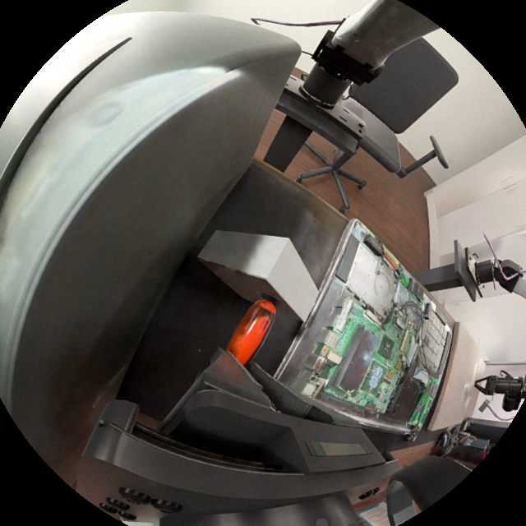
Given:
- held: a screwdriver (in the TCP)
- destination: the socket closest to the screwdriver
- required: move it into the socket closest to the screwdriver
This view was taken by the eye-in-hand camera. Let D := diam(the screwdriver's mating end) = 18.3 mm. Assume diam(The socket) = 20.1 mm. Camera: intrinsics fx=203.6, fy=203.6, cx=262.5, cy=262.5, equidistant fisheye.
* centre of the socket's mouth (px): (270, 299)
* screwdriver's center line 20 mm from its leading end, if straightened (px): (253, 329)
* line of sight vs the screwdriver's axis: 79°
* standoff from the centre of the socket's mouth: 0.23 cm
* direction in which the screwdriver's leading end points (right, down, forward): [0.48, -0.81, 0.33]
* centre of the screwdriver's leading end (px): (268, 302)
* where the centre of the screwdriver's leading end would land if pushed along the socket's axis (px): (270, 298)
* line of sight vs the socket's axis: 78°
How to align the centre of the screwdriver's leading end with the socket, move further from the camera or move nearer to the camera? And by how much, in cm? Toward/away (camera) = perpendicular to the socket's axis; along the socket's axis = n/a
Can't tell exactly from this view: somewhere between 0.60 cm nearer and 0.80 cm further. I'd look again from closer, or from another side.
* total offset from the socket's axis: 0.21 cm
